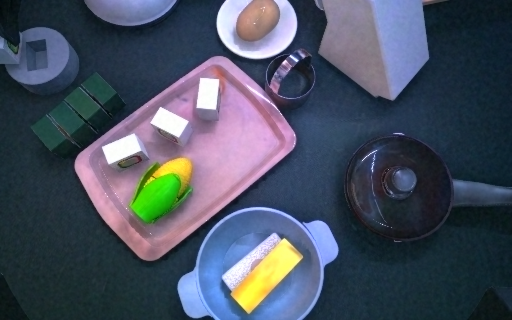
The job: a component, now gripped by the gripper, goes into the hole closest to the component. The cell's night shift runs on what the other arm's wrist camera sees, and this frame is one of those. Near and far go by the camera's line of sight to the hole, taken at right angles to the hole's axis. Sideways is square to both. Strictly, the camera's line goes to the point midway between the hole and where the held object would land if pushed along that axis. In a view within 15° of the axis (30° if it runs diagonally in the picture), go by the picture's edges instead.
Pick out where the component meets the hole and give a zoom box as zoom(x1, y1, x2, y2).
zoom(0, 0, 100, 100)
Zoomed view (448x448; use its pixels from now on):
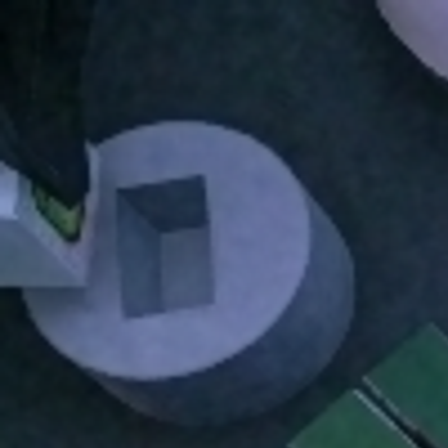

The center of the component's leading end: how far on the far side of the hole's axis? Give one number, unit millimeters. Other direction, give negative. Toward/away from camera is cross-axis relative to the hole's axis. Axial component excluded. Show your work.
Leading end at (50, 221), hole at (164, 246)
Gap along the axis ≈ 7.3 mm
Pushed straight in, it lands at (67, 236)
Its miss has a component of 70.2 px away from the camera
Scale that way ≈ 3.47 px/mm
Offset = 70.2 / 3.47 = 20.2 mm
=> +20.2

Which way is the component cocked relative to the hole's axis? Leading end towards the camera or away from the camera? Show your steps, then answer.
If it were straight, the component would be seen about 42° from end-on
It's seen about 36° from end-on
Its upper end leans 42 - 36 = 6° towards the camera, so its leading end points away from the camera
=> Away

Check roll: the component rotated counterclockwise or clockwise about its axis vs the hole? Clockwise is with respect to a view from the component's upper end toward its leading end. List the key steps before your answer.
Across its leading end, its midline runs from (5, 220) to (95, 221)
Matched to the hole, that would run from (5, 226) to (95, 215)
So it's rolled about 9° clockwise
=> Clockwise
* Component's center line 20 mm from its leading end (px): (9, 180)
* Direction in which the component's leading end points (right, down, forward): [-0.11, 0.22, 0.97]
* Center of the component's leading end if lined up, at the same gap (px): (149, 231)
